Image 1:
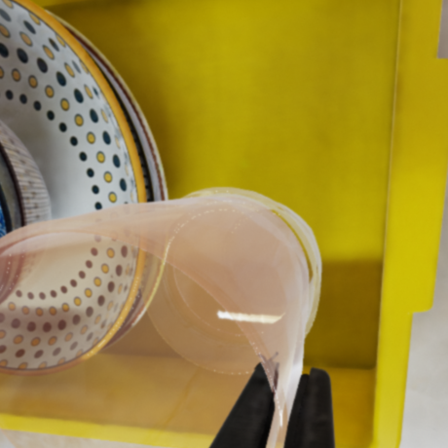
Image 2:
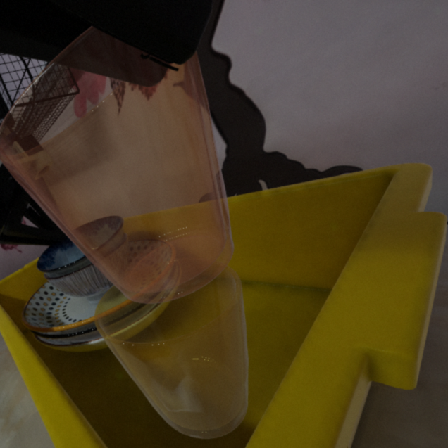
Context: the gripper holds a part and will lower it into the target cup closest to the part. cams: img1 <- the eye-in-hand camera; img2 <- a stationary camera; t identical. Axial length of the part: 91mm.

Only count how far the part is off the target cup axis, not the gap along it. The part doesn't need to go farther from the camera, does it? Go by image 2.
Yes, it does.
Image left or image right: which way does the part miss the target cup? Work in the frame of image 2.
Image right
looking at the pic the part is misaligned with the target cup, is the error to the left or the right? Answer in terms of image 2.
to the right
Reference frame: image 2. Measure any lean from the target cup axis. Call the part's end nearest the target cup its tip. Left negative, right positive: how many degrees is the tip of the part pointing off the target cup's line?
8°
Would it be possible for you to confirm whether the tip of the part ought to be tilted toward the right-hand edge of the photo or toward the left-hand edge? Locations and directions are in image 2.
It ought to be tilted toward the left-hand edge.
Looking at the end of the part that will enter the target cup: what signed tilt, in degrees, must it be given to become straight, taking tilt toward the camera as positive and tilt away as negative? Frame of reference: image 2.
4°
